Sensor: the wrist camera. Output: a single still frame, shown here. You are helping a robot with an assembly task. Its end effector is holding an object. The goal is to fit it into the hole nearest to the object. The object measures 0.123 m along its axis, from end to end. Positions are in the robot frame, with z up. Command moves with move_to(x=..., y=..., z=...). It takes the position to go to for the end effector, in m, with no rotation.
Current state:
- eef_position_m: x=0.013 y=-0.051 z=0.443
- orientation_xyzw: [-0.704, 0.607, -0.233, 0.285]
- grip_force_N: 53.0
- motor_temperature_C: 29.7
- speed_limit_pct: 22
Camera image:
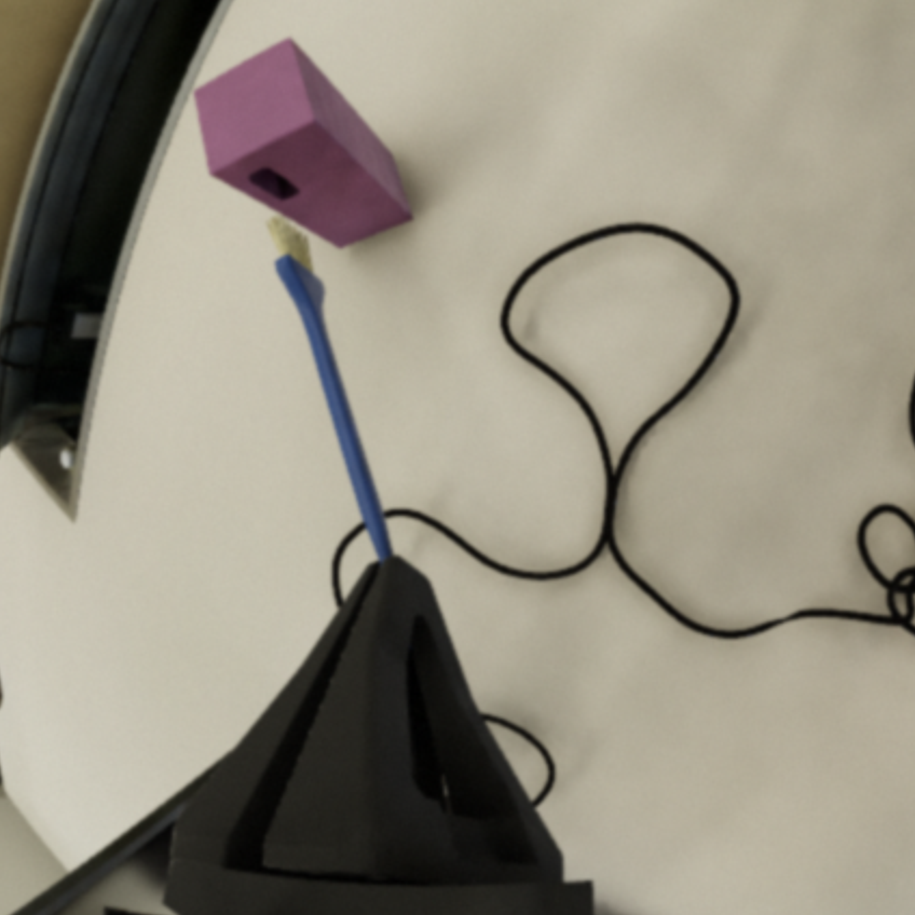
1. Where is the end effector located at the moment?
x=0.013 y=-0.051 z=0.443

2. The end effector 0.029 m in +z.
move_to(x=0.013, y=-0.051, z=0.472)

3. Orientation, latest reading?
[-0.704, 0.607, -0.233, 0.285]
